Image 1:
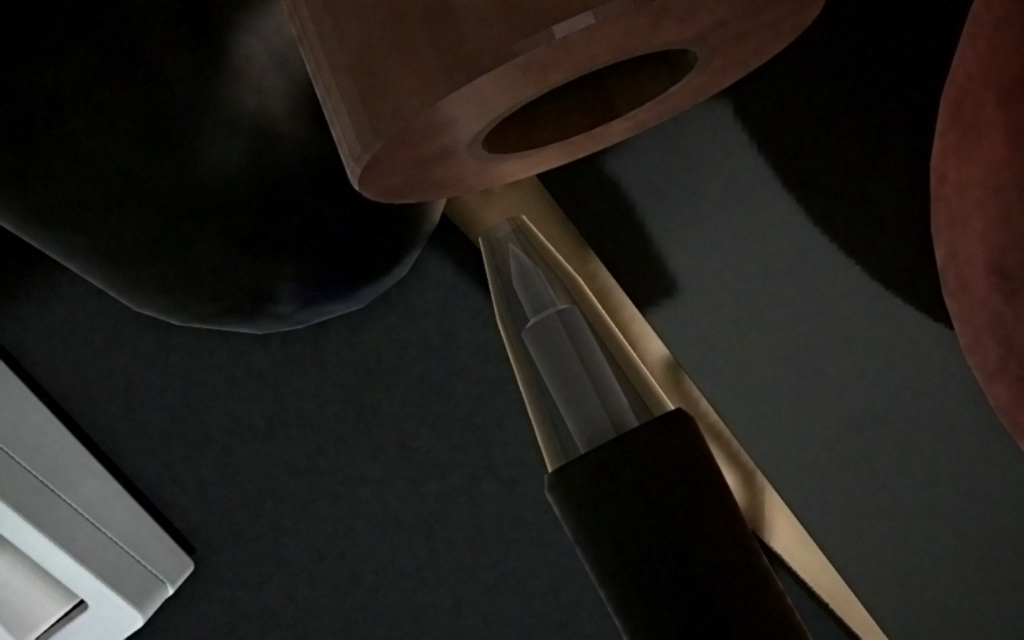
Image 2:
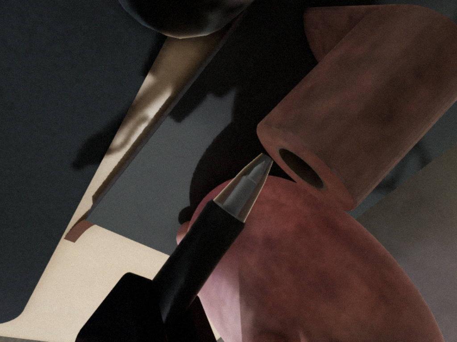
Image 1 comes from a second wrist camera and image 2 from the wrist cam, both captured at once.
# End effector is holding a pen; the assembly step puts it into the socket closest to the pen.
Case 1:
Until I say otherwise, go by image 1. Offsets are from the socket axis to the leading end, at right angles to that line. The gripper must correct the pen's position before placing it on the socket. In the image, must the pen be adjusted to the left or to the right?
To the right
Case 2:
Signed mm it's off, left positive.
8.7 mm
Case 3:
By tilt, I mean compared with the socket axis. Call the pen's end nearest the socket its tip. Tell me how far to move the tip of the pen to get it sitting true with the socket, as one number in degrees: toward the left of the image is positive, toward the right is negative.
-6°
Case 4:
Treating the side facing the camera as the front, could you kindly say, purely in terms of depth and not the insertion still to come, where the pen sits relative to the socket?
Behind it
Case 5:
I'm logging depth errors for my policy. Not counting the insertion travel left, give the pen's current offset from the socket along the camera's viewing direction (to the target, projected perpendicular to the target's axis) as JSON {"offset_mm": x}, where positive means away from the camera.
{"offset_mm": 4.0}
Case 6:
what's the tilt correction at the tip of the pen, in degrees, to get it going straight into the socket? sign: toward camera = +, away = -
+6°
